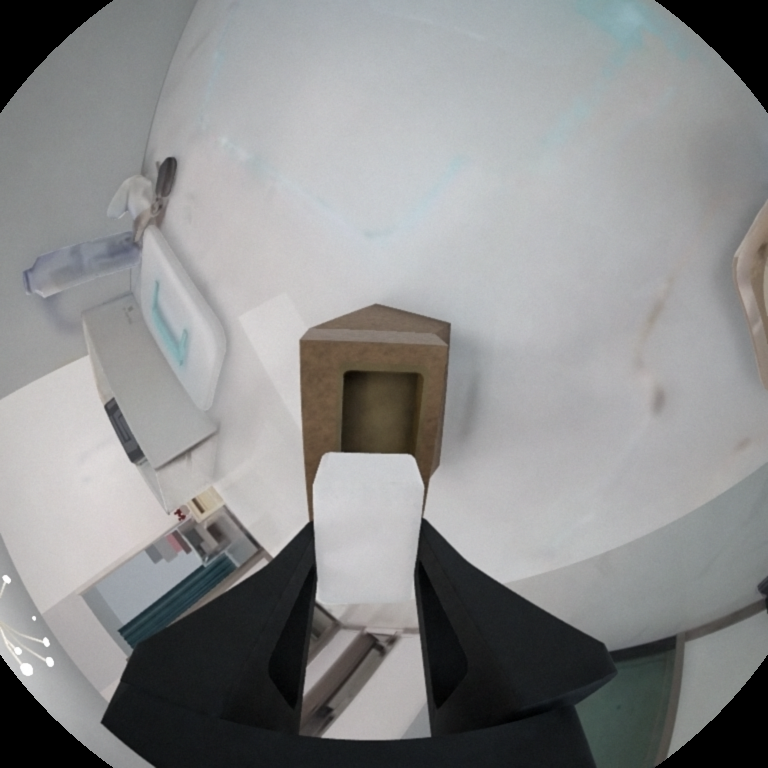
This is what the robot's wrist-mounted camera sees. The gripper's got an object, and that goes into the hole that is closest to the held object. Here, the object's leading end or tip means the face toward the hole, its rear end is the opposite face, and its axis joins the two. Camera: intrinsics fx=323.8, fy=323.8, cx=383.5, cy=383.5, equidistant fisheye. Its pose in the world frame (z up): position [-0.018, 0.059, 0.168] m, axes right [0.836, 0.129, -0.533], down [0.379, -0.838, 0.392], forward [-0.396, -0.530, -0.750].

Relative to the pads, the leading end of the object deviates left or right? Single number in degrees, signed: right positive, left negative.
0
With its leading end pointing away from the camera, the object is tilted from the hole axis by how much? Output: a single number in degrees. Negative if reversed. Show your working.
If it were straight, the object would be seen about 43° from end-on
It's seen about 34° from end-on
Its rear end leans 43 - 34 = 9° closer to the camera, so its leading end points farther from the camera
=> 9
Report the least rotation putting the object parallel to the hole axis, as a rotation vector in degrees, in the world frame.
[7, 2, -6]
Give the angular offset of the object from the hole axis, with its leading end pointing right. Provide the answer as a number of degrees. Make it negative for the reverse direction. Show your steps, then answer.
Leading end at (365, 515)
20 mm back along its center line: (365, 548)
If it were straight, that would be at (367, 555)
The difference has a component of 1.1 px left
At about 3.03 px/mm, that's 1.1 / 3.03 = 0.4 mm
Its rear end leans asin(0.4 / 20) = 1° that way, so its leading end points right
=> 1
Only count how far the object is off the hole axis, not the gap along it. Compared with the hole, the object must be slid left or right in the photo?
Right
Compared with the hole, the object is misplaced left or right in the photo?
Left
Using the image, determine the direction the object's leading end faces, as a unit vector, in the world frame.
[-0.50, -0.37, -0.78]
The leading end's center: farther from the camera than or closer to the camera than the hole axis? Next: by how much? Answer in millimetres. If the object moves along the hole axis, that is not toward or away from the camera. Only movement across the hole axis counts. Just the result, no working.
16.4 mm farther
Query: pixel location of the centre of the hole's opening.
(378, 430)
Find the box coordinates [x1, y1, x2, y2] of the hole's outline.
[339, 369, 424, 479]
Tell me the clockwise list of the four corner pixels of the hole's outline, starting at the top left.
(339, 369), (424, 372), (412, 479), (339, 478)
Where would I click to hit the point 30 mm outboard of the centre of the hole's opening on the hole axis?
(383, 467)
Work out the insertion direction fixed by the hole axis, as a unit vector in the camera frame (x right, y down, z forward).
[-0.07, -0.34, 0.94]
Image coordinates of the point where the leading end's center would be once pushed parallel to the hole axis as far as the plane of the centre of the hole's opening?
(363, 461)
